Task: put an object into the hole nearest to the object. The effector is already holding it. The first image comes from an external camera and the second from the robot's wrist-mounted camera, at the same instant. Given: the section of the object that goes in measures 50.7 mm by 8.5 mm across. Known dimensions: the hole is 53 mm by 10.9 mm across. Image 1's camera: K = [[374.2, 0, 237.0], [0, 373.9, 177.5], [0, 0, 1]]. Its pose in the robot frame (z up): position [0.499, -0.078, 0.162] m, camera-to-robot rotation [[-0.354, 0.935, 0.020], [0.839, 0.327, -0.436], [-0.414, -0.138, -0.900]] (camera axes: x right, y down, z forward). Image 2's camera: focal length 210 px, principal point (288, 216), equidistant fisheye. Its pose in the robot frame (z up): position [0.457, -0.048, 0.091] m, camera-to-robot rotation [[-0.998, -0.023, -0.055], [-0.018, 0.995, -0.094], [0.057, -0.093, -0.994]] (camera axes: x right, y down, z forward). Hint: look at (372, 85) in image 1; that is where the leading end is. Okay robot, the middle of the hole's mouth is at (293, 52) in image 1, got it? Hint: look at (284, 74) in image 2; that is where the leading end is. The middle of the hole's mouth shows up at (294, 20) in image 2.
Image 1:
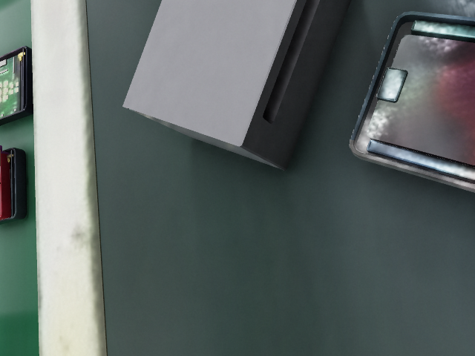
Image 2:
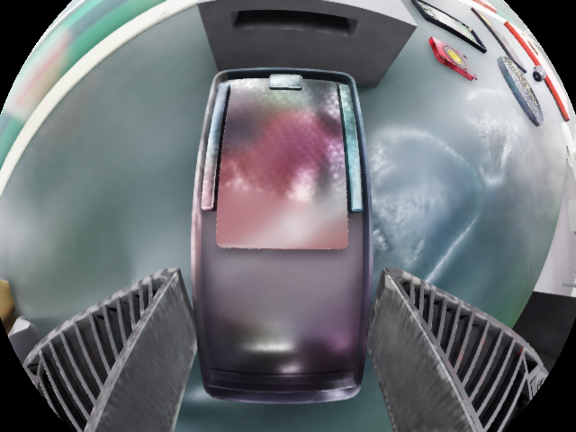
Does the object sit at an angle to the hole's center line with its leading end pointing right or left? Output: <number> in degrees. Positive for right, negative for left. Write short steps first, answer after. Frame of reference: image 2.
Leading end at (284, 74)
50 mm back along its center line: (281, 209)
If it were straight, that would be at (280, 209)
The difference has a component of 1.3 px right
At about 3.53 px/mm, that's 1.3 / 3.53 = 0.4 mm
Its rear end leans asin(0.4 / 50) = 0° that way
Answer: 0

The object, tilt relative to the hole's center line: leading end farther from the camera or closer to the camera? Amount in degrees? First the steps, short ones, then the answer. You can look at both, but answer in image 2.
If it were straight, the object would be seen about 46° from end-on
It's seen about 45° from end-on
Its rear end leans 46 - 45 = 1° closer to the camera, so its leading end points farther from the camera
Answer: 1° farther

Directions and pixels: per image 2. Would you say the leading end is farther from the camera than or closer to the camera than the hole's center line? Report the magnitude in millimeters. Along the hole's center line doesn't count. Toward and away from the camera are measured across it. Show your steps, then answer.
Image 2: leading end at (284, 74), hole at (294, 20)
Image 1: leading end at (372, 85), hole at (293, 52)
Let g be the gap along the axis, d the offset away from image 2's camera, and s the offset to the right in image 2
s ≈ -3.3 mm
In image 2 it looks 21.1 mm out along the axis: 0.52 g + 0.85 d + 0.03 s = 21.1
In image 1 it looks 28.9 mm out along the axis: 0.92 g + 0.37 d + 0.12 s = 28.9
Solving: g = 28.9 mm, d = 7.2 mm
Answer: 7.2 mm farther

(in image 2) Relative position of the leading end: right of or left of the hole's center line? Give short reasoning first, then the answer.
Leading end at (284, 74), hole at (294, 20)
Gap along the axis ≈ 29.0 mm
Pushed straight in, it lands at (286, 32)
Its miss has a component of 7.8 px left
Scale that way ≈ 2.34 px/mm
Offset = 7.8 / 2.34 = 3.3 mm
Answer: left

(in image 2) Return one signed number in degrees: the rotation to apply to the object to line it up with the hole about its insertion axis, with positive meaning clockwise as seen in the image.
2

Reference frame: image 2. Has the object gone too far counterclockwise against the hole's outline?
Yes
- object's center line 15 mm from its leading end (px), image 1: (418, 94)
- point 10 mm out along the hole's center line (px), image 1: (319, 57)
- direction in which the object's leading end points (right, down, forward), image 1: [-0.83, -0.32, 0.46]
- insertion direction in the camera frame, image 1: [-0.84, -0.33, 0.44]
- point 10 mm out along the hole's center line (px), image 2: (294, 32)
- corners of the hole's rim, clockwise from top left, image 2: (229, 11), (358, 20), (351, 37), (232, 30)
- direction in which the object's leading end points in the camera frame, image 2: [0.01, -0.99, 0.12]
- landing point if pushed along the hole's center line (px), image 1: (296, 68)
